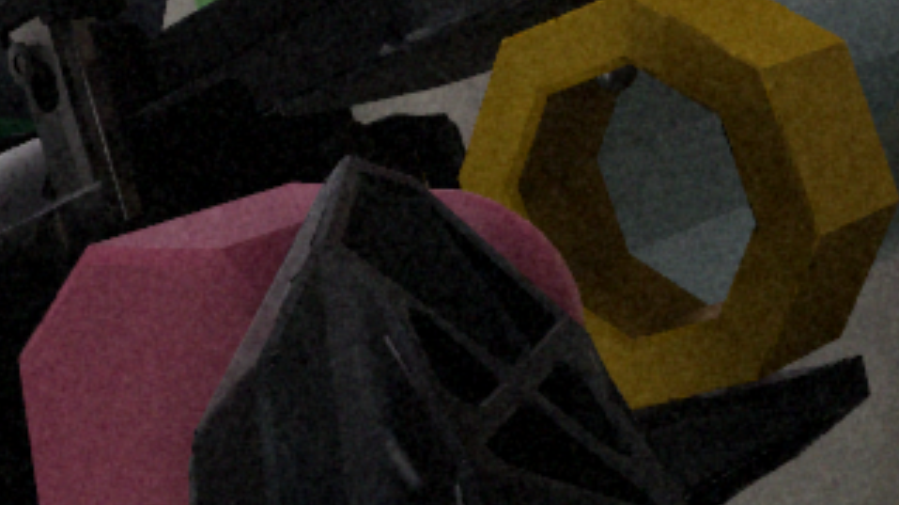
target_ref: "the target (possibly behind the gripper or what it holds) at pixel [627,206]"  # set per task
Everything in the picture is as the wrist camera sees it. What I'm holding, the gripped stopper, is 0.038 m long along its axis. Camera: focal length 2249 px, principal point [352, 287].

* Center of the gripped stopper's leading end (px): [483, 317]
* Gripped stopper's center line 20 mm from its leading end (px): [331, 382]
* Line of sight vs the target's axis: 37°
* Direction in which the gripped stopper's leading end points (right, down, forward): [0.59, -0.22, 0.78]
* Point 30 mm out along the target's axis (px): [406, 291]
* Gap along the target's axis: 25 mm
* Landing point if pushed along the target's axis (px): [663, 242]
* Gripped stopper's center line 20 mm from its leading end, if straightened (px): [312, 388]
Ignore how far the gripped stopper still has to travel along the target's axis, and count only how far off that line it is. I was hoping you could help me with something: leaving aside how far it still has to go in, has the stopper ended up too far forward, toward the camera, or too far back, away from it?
forward
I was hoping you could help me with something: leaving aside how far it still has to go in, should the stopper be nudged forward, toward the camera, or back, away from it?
back
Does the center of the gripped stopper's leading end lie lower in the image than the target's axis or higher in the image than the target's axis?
Lower
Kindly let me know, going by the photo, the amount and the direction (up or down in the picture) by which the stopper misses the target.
Down, 4 mm
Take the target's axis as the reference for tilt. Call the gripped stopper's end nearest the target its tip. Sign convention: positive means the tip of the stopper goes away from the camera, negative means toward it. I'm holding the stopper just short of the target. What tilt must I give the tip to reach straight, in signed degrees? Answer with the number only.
-6
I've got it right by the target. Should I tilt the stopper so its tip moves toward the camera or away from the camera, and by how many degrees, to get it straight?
Tip toward the camera, 6°
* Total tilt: 6°
